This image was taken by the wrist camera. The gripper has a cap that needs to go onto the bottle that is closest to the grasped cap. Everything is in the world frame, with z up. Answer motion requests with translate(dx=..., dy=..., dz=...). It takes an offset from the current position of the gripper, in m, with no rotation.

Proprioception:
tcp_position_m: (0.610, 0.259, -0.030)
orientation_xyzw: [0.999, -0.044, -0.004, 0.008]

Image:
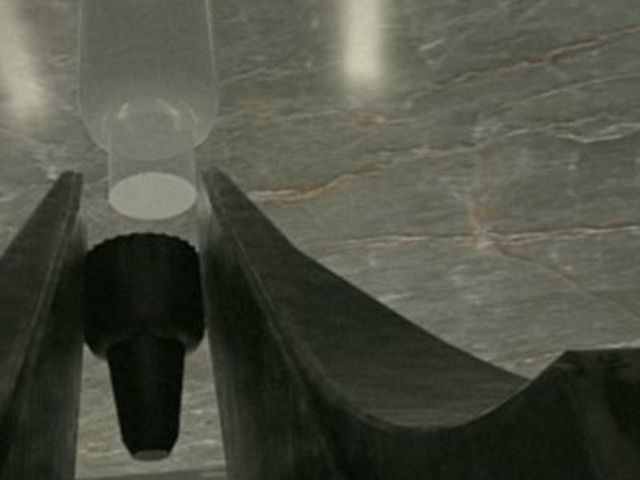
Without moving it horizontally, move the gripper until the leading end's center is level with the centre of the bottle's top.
translate(dx=0.000, dy=0.000, dz=-0.007)

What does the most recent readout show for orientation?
[0.999, -0.044, -0.004, 0.008]

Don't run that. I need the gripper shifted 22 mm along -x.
translate(dx=-0.022, dy=0.000, dz=0.000)
